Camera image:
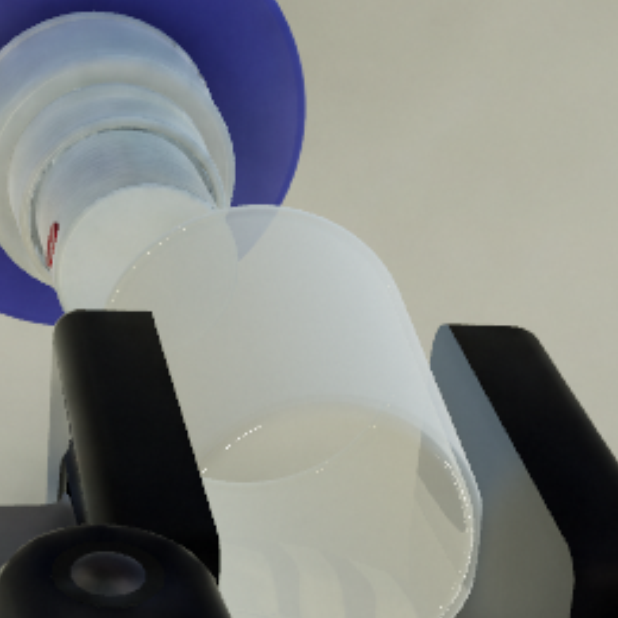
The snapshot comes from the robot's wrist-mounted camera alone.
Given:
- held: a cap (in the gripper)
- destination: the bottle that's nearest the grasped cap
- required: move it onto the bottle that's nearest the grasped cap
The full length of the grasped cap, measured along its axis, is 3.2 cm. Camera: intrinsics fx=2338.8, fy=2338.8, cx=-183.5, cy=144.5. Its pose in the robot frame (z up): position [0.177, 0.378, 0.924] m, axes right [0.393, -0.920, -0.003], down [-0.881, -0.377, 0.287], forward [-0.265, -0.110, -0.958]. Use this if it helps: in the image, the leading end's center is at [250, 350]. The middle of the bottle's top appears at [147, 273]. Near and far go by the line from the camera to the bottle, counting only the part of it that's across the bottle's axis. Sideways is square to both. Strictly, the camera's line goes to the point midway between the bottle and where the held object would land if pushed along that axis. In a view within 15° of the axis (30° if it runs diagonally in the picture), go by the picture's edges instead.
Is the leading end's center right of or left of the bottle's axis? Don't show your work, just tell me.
Right
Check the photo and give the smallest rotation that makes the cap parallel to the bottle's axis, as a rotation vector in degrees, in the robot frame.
[0, 3, 0]
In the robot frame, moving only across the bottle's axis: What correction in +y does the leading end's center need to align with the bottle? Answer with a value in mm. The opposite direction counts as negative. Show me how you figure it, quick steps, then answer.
Move right ≈ -5.5 mm, along [0.73, -0.68, 0.00]
Move away from the camera ≈ 4.3 mm, along [-0.68, -0.73, 0.00]
y: -5.5 × -0.68 + 4.3 × -0.73 = 0.6 mm
Final answer: 0.6
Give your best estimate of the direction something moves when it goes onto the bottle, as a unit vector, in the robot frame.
[0.00, 0.00, -1.00]
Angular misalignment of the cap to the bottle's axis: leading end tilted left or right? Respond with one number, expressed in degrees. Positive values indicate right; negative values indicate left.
2
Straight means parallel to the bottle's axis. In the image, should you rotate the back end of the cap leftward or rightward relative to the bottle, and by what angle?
Rightward, 2°
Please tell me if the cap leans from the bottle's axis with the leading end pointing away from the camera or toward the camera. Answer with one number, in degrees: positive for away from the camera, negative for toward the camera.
-2
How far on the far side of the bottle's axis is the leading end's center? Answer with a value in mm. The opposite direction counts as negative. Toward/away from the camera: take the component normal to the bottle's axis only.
-4.3
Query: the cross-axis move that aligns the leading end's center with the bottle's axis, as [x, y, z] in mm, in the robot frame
[-7.0, 0.5, 0.0]
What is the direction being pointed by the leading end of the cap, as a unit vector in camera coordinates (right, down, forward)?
[0.02, -0.33, 0.94]
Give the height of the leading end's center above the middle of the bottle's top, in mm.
34.8 mm
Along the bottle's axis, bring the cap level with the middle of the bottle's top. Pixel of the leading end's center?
[184, 210]
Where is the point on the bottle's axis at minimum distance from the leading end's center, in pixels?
[205, 423]
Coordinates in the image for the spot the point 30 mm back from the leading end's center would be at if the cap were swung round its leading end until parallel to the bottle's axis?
[329, 518]
